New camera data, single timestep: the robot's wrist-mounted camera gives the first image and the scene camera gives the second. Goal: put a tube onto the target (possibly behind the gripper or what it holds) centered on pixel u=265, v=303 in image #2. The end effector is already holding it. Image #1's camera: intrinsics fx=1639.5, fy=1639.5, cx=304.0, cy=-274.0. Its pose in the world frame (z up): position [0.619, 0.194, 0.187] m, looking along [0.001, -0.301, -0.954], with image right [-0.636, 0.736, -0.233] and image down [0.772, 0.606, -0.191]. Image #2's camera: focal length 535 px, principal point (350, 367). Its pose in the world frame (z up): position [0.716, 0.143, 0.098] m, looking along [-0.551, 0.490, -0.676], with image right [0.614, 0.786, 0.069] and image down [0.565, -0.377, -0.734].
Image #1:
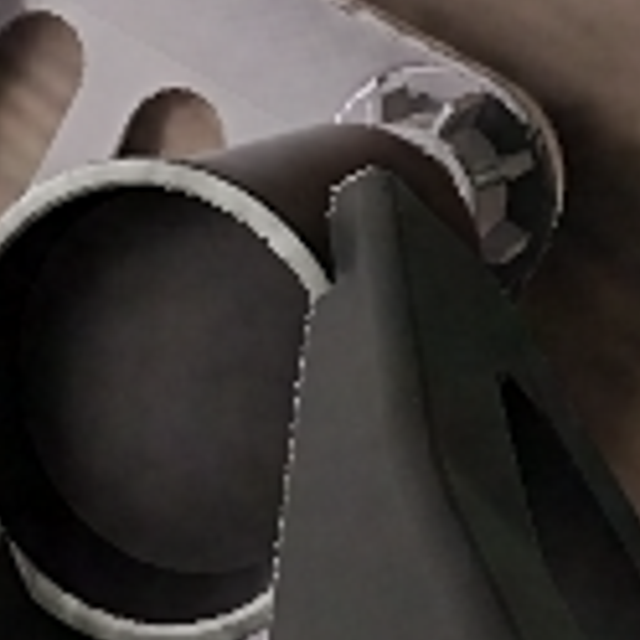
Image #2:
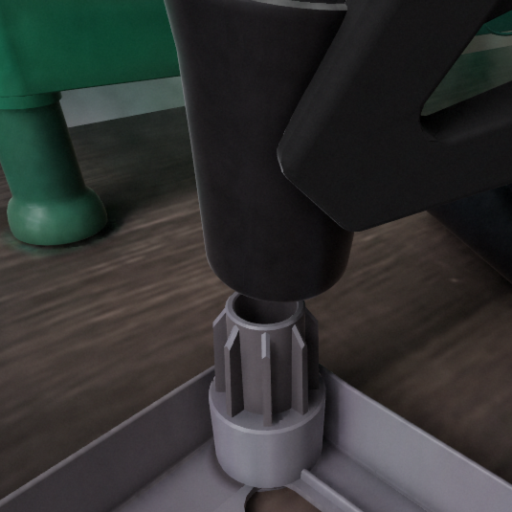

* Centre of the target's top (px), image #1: (398, 209)
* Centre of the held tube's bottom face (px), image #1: (353, 261)
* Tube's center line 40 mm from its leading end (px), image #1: (141, 403)
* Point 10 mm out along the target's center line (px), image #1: (376, 220)
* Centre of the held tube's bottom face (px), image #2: (278, 258)
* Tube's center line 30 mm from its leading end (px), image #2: (285, 61)
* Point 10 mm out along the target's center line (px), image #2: (263, 254)
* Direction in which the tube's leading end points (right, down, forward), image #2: [-0.13, 0.64, 0.76]
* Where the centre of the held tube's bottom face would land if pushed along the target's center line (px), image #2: (279, 312)
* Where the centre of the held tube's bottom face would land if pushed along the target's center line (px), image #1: (378, 246)

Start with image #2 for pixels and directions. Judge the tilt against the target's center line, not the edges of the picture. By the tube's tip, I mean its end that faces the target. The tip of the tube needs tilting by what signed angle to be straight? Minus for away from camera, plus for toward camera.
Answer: +7.4°

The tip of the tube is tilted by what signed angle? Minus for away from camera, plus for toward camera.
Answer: -7.4°

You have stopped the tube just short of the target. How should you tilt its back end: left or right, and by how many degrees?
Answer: Left, 2.7°

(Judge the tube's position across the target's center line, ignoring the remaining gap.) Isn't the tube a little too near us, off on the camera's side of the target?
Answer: Yes

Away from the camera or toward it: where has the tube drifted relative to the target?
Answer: Toward it

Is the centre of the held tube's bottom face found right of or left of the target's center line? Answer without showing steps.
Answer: Right

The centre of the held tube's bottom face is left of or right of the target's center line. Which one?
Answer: Right

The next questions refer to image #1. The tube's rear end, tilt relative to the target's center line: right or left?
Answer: Left

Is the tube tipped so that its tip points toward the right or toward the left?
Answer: Its tip points toward the right.

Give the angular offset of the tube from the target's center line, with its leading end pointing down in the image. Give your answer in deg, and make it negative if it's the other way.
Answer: -4.9

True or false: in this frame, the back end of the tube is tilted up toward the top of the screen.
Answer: False
